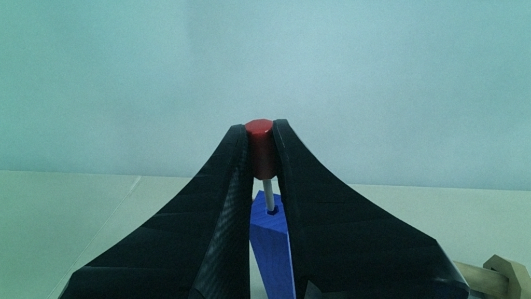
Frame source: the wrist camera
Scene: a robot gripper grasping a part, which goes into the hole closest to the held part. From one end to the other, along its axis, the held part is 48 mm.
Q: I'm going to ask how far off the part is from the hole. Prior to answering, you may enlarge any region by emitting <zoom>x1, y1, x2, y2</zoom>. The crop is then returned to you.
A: <zoom>220, 140, 320, 240</zoom>
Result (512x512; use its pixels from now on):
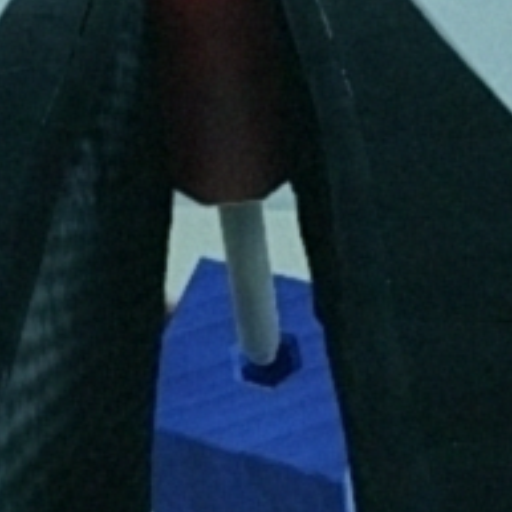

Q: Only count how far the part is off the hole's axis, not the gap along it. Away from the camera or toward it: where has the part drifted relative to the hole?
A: Toward it

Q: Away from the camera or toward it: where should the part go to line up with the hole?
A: Away from it

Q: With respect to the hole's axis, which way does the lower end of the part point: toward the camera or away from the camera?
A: Toward
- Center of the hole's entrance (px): [266, 357]
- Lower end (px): [262, 359]
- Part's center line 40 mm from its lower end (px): [211, 8]
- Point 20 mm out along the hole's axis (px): [246, 231]
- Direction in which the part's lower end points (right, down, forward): [0.12, 0.86, 0.50]
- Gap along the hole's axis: 4.8 mm
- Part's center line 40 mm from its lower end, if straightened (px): [212, 54]
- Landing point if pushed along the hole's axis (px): [267, 386]
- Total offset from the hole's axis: 3.5 mm
